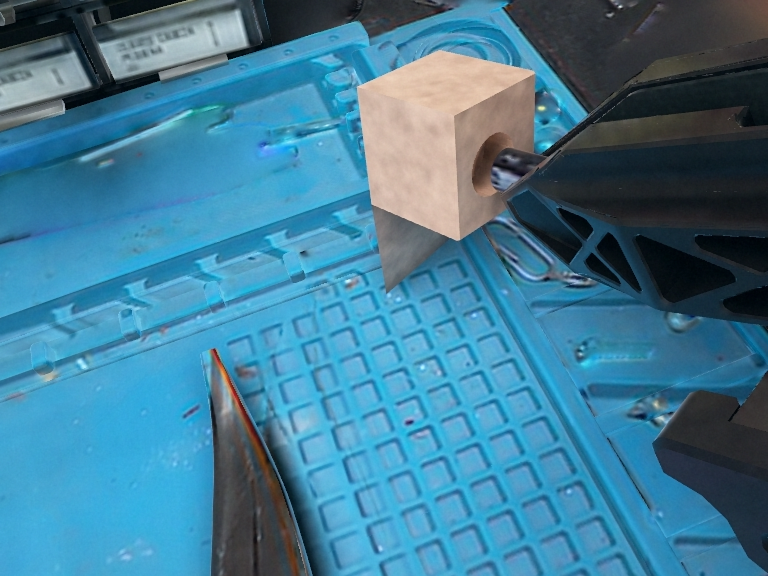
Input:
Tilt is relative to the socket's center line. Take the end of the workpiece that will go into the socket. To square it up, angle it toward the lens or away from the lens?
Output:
Toward the lens
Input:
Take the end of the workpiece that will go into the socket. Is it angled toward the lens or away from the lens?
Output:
Away from the lens
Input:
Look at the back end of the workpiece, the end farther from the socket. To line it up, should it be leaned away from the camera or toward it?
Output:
Away
